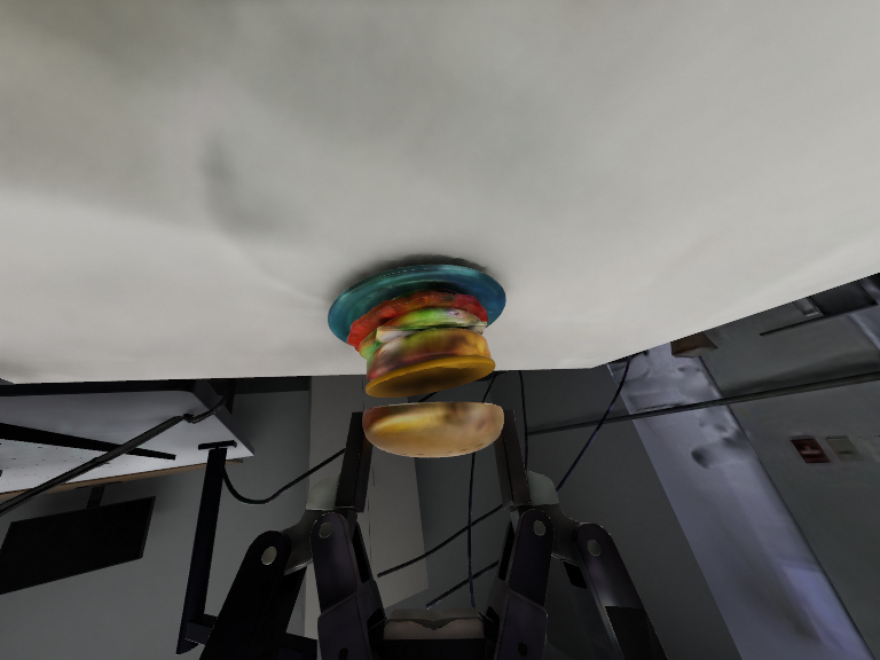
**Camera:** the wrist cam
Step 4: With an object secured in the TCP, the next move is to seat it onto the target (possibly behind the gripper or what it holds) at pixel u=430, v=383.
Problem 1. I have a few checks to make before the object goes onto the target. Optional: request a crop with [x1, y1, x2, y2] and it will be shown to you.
[320, 270, 560, 510]
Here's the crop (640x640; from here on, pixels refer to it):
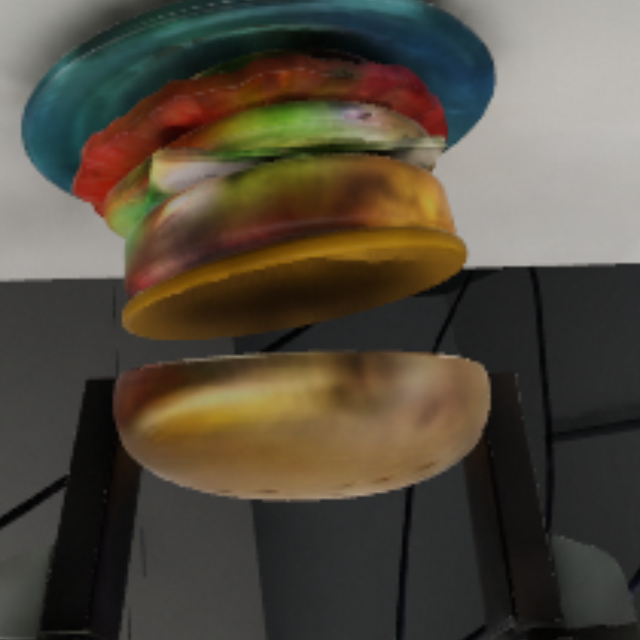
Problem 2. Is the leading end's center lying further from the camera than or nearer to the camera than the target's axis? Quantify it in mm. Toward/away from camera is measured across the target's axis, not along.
Hard to tell from this view: somewhere between 8.0 mm nearer and 5.0 mm further. I'd look again from closer, or from another side.
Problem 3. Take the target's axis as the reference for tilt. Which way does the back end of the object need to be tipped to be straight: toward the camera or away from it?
The back end needs to be tipped toward the camera.
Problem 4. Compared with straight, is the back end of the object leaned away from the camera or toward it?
Away from the camera
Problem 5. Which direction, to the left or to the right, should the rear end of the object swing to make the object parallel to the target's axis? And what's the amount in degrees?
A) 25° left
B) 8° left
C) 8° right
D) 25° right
C
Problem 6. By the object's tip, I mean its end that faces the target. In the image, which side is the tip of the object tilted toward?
Right
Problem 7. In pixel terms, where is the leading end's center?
[303, 370]
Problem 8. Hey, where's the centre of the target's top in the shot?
[294, 302]
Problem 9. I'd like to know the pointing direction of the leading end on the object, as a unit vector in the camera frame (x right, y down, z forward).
[-0.03, -0.93, 0.37]
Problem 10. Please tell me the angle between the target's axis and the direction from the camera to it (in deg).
78°
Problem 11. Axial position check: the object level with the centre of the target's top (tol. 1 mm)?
No
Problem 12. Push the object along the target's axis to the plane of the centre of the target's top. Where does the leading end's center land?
[293, 298]
